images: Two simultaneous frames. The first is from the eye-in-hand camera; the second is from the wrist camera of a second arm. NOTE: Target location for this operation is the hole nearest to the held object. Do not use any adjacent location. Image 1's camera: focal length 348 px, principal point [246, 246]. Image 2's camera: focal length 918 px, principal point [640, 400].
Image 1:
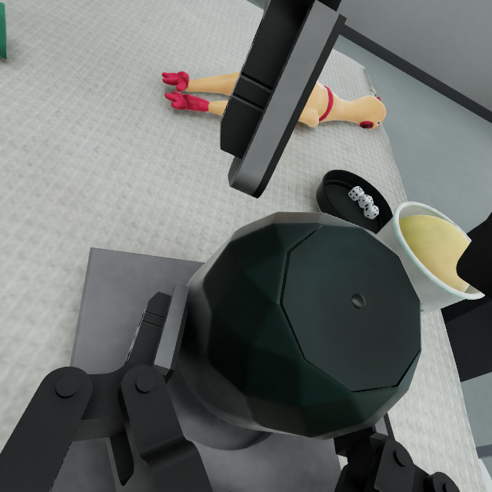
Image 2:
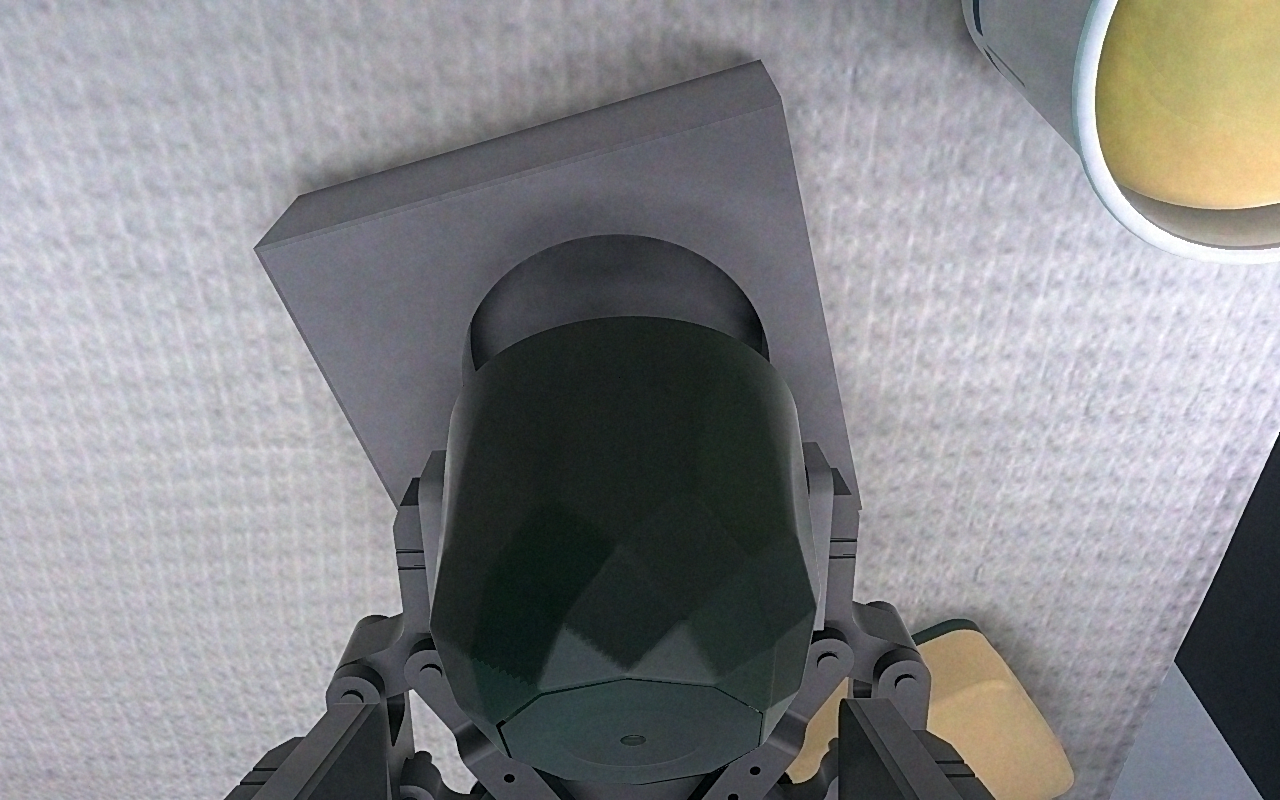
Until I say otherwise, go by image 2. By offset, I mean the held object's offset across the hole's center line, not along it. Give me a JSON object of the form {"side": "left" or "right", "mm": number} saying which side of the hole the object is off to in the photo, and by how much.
{"side": "right", "mm": 2.1}

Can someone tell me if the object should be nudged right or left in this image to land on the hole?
It should be nudged left.

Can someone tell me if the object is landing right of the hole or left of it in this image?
It's landing right of it.

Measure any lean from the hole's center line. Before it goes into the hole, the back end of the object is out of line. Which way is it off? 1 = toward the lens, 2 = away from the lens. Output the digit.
2

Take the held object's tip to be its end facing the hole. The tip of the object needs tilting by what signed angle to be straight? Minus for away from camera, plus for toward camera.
-16°

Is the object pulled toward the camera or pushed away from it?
pulled

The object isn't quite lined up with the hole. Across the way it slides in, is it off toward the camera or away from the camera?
toward
